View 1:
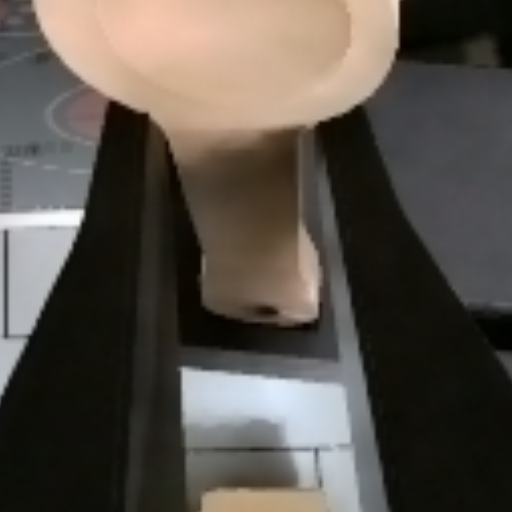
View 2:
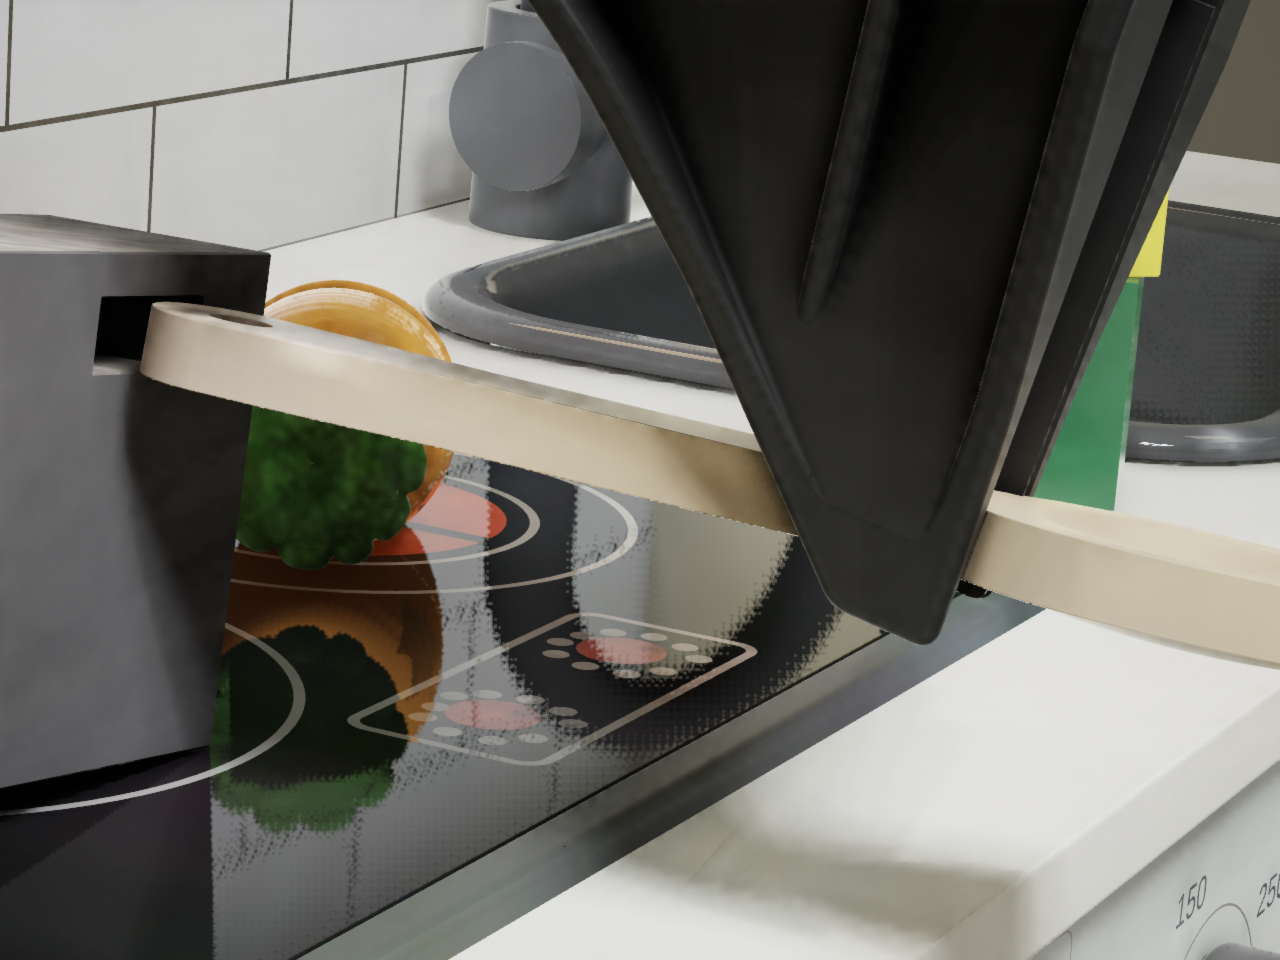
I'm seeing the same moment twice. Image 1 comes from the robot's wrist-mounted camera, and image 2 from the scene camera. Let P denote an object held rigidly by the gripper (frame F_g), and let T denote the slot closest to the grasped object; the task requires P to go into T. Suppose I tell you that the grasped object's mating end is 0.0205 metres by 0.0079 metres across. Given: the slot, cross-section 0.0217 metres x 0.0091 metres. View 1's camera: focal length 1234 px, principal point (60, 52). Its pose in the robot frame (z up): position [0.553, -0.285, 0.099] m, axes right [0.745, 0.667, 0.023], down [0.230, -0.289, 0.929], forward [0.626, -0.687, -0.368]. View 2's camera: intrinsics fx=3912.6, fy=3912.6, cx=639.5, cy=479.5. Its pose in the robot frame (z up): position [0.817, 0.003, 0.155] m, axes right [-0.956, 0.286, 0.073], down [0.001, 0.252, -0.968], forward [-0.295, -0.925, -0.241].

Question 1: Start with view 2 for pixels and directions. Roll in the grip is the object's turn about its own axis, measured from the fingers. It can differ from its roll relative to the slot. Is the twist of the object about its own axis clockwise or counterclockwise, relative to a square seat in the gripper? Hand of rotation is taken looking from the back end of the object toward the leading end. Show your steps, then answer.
Across its leading end, its midline runs from (149, 368) to (162, 301)
Square in the fingers, that would run from (151, 368) to (159, 301)
So it's rolled about 9° clockwise
Final answer: clockwise

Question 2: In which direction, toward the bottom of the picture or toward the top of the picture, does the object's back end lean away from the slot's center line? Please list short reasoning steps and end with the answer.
Leading end at (155, 335)
50 mm back along its center line: (552, 432)
If it were straight, that would be at (538, 406)
The difference has a component of 23.3 px toward the bottom of the picture
At about 9.07 px/mm, that's 23.3 / 9.07 = 2.6 mm
Its back end leans asin(2.6 / 50) = 3° that way, so its leading end points toward the top of the picture
Final answer: down

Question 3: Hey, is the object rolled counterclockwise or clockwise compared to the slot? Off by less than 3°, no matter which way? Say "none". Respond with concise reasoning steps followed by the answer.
Across its leading end, its midline runs from (149, 368) to (162, 301)
Matched to the slot, that would run from (149, 368) to (161, 301)
So it's rolled about 1° clockwise
Final answer: none

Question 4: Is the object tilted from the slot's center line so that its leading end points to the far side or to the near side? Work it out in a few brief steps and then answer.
If it were straight, the object would be seen about 58° from end-on
It's seen about 64° from end-on
Its back end leans 64 - 58 = 6° to the far side, so its leading end points to the near side
Final answer: near side

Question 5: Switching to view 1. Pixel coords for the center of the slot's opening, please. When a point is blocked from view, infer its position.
(262, 302)

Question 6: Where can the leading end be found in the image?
(263, 302)

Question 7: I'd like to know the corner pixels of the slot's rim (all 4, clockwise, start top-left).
(206, 273), (321, 284), (319, 332), (203, 321)

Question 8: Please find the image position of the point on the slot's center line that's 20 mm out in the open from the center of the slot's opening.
(270, 282)

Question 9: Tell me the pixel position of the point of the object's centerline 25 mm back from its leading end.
(258, 265)

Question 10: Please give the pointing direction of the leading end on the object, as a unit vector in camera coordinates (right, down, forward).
[0.18, 0.43, 0.89]

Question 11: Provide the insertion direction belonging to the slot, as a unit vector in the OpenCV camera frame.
[0.09, 0.36, 0.93]

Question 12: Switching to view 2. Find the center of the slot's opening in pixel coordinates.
(149, 334)

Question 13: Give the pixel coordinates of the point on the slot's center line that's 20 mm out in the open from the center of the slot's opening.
(297, 362)

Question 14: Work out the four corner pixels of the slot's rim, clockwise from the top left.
(101, 296), (203, 295), (194, 371), (92, 375)

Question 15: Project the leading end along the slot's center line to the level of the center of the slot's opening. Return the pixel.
(148, 333)

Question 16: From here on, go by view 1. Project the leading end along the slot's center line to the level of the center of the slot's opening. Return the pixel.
(262, 303)

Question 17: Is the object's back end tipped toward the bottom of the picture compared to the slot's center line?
no

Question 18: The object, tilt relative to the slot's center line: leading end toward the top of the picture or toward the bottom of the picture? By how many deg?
4° down
